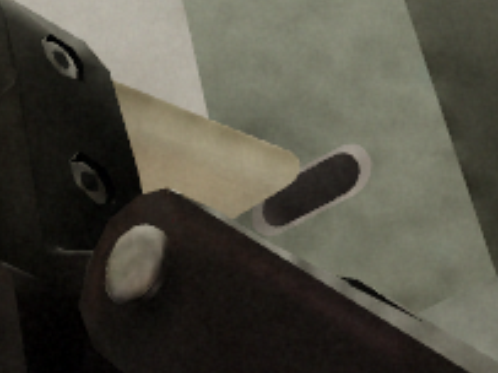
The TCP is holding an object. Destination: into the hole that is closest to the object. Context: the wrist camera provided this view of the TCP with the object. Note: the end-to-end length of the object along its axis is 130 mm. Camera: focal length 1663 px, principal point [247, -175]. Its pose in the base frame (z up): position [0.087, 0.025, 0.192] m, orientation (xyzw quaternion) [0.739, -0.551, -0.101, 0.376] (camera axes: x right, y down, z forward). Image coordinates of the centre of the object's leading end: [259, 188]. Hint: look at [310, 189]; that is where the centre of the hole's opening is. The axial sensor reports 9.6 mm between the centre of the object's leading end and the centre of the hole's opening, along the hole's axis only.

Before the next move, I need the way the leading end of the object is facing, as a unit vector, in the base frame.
[-0.45, -0.89, -0.10]

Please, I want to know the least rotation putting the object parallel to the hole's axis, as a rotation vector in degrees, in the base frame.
[-5, 3, -6]

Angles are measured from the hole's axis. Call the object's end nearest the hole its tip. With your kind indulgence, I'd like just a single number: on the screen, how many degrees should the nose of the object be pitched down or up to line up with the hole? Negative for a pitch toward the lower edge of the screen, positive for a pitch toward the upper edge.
-8°

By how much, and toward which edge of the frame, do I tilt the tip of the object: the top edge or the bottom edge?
8° toward the bottom edge

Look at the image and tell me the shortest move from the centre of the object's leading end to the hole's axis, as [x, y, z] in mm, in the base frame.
[2.2, -1.4, -2.3]

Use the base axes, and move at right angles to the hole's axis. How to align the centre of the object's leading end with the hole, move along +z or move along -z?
-z

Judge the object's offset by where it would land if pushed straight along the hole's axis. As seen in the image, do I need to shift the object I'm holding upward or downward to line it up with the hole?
upward

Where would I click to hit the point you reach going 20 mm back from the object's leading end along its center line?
[158, 151]

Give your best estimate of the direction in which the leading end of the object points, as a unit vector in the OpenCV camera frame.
[0.59, 0.37, 0.71]

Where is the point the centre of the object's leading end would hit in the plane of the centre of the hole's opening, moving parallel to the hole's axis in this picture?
[299, 214]

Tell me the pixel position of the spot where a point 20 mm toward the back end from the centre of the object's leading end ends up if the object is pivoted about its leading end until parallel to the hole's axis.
[168, 128]
